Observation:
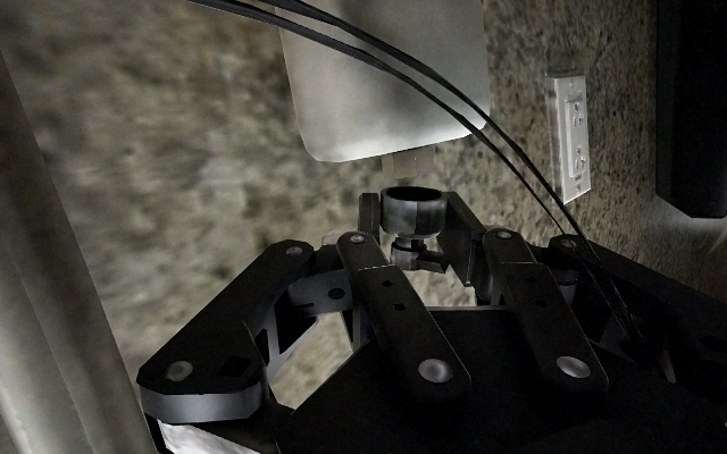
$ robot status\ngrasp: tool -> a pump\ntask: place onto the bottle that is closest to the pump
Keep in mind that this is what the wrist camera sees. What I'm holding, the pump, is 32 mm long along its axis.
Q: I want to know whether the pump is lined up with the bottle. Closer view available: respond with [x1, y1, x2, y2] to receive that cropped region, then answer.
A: [290, 120, 460, 290]
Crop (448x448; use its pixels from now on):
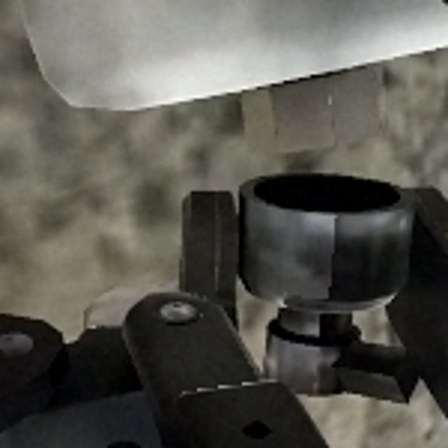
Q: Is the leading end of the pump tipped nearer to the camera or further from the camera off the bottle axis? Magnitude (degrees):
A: Nearer, 7°
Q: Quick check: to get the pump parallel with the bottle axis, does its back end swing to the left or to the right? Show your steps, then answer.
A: Leading end at (326, 188)
30 mm back along its center line: (309, 375)
If it were straight, that would be at (353, 384)
The difference has a component of 42.8 px to the left
At about 6.59 px/mm, that's 42.8 / 6.59 = 6.5 mm
Its back end leans asin(6.5 / 30) = 13° that way, so its leading end points to the right
=> Right
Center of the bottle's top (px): (319, 140)
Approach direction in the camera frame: [-0.16, -0.96, -0.22]
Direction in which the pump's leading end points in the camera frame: [0.04, -0.93, -0.36]
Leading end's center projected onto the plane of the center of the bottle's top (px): (319, 136)
